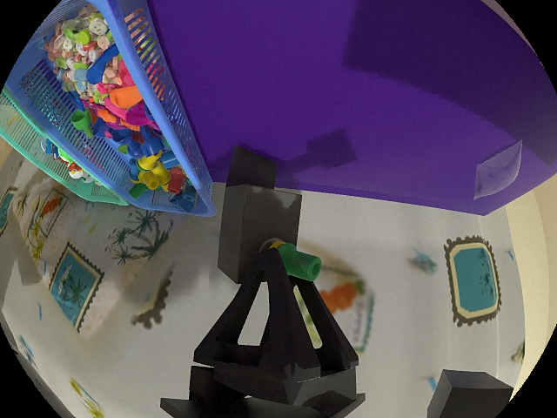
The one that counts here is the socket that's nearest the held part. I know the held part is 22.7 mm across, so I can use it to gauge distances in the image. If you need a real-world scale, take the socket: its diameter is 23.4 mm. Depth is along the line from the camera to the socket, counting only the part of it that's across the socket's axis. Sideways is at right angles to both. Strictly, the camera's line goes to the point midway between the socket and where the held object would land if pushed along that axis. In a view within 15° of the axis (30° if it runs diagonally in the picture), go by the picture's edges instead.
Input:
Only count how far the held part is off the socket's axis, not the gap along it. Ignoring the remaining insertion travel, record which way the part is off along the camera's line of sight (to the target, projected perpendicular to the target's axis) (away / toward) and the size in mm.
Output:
Toward, 6.0 mm
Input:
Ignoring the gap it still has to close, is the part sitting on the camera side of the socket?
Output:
Yes
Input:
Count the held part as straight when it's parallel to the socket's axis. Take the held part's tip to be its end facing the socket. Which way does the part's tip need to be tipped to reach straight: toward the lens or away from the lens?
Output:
Away from the lens, by 14.7°.
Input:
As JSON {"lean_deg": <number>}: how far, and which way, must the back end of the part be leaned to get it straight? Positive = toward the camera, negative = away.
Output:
{"lean_deg": 14.7}
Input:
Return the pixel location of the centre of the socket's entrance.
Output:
(273, 255)
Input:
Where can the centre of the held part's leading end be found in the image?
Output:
(276, 257)
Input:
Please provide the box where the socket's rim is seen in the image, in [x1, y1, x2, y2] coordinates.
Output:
[259, 240, 286, 270]
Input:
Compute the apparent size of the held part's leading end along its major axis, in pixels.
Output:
33 px
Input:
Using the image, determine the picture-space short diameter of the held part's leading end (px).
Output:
20 px
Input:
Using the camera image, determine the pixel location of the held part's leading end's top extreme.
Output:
(281, 241)
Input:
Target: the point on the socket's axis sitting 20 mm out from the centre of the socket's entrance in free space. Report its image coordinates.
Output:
(289, 262)
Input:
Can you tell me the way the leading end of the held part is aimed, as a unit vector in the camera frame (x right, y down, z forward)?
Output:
[-0.75, -0.10, 0.65]
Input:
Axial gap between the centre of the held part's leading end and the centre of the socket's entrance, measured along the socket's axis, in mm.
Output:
11.8 mm
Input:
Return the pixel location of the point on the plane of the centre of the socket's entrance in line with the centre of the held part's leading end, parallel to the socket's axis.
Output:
(267, 253)
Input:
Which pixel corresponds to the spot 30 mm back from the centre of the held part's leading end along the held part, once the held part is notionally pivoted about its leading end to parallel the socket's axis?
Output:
(305, 268)
